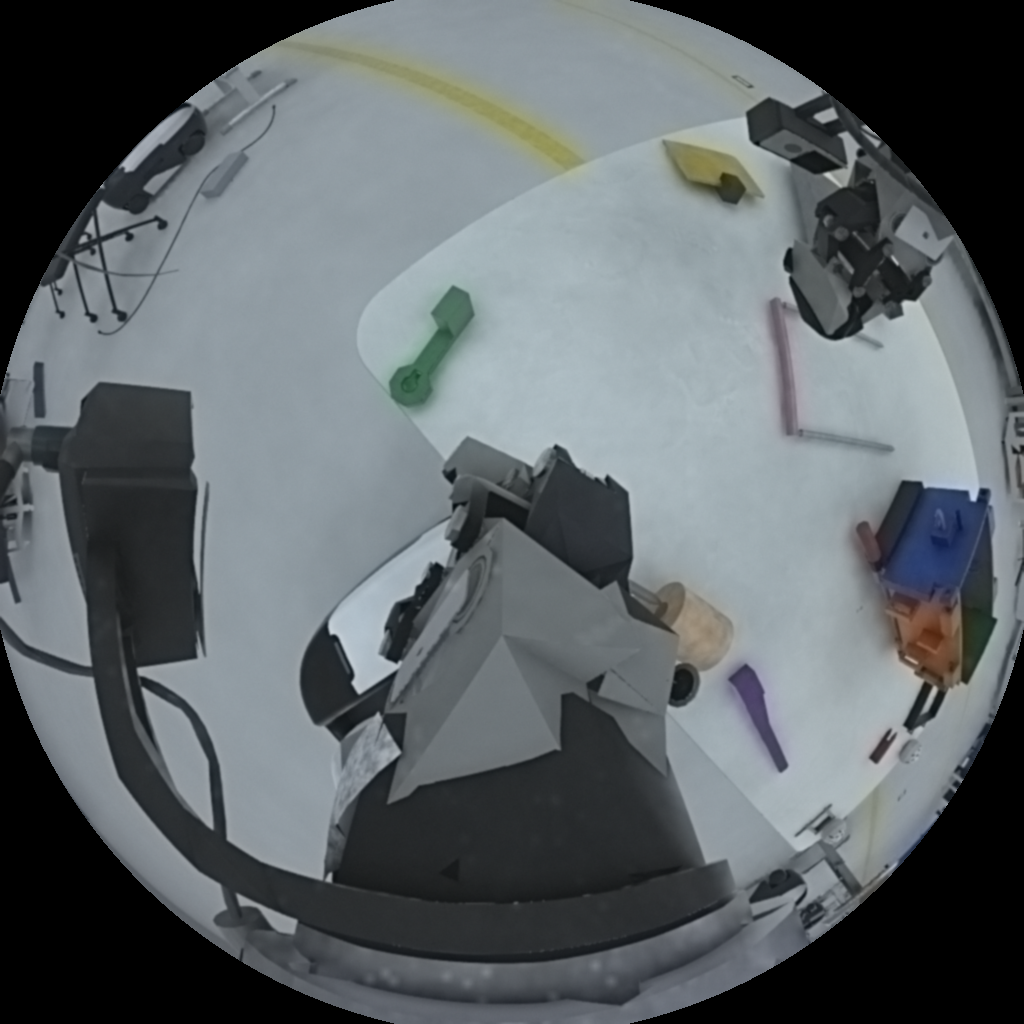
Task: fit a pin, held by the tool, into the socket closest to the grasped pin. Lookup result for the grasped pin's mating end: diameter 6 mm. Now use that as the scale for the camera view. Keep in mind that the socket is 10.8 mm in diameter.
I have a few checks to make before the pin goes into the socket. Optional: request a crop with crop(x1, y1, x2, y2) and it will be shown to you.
crop(610, 560, 710, 660)
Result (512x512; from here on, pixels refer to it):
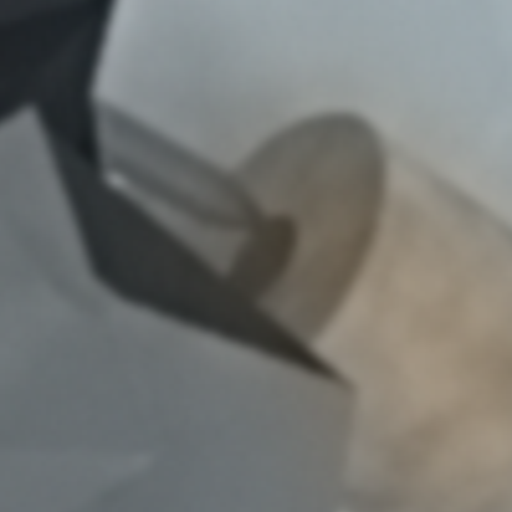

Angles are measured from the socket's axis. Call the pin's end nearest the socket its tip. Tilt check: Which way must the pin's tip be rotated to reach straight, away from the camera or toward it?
The tip must be rotated 6.5° toward the camera.

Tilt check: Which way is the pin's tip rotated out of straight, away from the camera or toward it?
The tip is rotated 6.5° away from the camera.

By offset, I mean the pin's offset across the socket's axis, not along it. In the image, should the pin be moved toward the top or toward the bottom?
Bottom

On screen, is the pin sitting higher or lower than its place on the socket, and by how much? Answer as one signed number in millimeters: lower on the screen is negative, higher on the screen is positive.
+3.0 mm
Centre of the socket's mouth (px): (261, 259)
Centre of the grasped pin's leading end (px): (262, 225)
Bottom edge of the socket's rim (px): (232, 303)
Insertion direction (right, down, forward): [0.83, 0.55, 0.05]
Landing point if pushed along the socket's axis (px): (284, 240)
